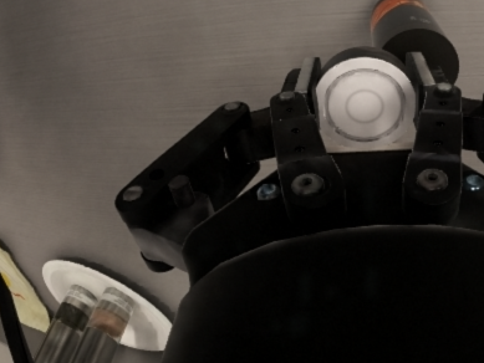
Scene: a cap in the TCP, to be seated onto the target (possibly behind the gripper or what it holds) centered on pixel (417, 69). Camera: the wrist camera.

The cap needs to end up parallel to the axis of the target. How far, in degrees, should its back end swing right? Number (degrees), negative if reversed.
0
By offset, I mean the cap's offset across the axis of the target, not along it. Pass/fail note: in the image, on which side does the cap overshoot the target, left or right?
Left
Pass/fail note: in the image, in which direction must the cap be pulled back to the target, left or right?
Right
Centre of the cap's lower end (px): [364, 92]
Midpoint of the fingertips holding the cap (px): [363, 72]
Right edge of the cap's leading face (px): [412, 83]
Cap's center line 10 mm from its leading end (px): [364, 103]
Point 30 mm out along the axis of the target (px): [427, 98]
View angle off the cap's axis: 26 degrees
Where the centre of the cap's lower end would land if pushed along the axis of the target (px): [363, 70]
